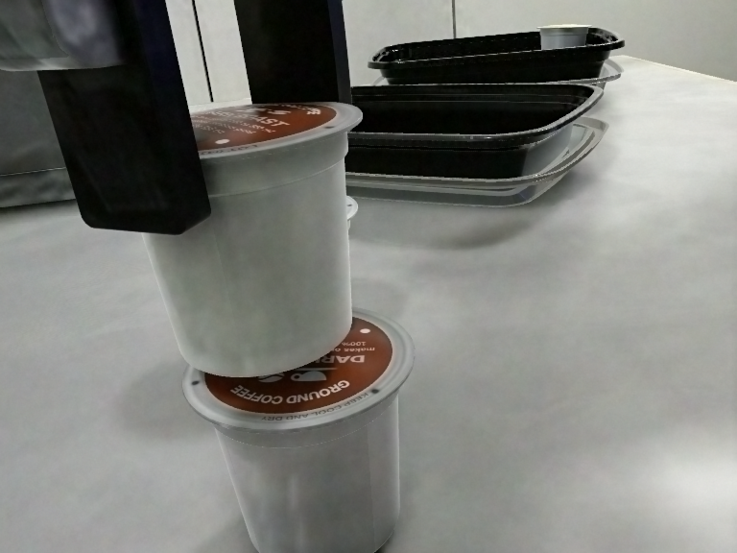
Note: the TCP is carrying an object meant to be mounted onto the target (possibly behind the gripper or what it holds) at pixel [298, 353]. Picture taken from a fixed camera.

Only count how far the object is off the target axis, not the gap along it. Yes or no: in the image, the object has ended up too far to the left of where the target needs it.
Yes

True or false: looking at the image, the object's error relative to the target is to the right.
False

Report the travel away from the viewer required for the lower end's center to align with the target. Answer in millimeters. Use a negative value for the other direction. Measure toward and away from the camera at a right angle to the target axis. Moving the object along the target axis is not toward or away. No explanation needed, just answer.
-2.2

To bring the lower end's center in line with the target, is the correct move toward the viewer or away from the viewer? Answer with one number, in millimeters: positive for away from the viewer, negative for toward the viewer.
-2.2

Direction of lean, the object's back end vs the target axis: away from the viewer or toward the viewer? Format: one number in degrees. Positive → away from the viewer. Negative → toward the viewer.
1
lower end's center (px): (267, 333)
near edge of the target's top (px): (310, 410)
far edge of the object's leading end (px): (263, 298)
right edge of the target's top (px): (396, 335)
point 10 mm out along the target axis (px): (291, 313)
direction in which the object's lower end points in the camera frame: [0.10, 0.91, 0.40]

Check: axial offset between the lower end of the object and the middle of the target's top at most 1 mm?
no
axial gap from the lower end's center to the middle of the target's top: 5.2 mm
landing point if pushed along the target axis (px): (271, 353)
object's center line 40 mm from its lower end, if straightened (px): (234, 151)
